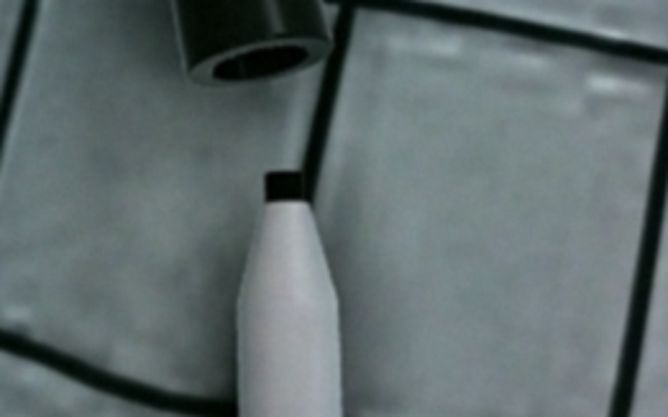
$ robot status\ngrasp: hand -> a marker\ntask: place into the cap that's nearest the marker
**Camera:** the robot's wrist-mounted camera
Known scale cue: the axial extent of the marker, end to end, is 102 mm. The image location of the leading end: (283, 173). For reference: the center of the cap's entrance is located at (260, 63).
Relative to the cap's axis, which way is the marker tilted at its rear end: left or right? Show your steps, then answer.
Leading end at (283, 173)
20 mm back along its center line: (289, 373)
If it were straight, that would be at (326, 369)
The difference has a component of 37.8 px left
At about 10.18 px/mm, that's 37.8 / 10.18 = 3.7 mm
Its rear end leans asin(3.7 / 20) = 11° that way, so its leading end points right
Answer: Left

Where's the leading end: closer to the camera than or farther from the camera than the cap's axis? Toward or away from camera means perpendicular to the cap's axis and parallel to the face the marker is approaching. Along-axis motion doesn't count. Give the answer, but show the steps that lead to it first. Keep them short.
Leading end at (283, 173), cap at (260, 63)
Gap along the axis ≈ 12.2 mm
Pushed straight in, it lands at (258, 59)
Its miss has a component of 4.4 px closer to the camera
Scale that way ≈ 2.66 px/mm
Offset = 4.4 / 2.66 = 1.7 mm
Answer: Closer

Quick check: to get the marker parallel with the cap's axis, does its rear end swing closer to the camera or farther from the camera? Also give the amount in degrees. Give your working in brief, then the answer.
If it were straight, the marker would be seen about 79° from end-on
It's seen about 81° from end-on
Its rear end leans 81 - 79 = 2° farther from the camera, so its leading end points closer to the camera
Answer: 2 degrees closer

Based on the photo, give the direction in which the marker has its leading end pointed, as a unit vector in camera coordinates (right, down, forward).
[-0.03, -0.99, 0.16]

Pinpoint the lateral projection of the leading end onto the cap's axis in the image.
(284, 176)
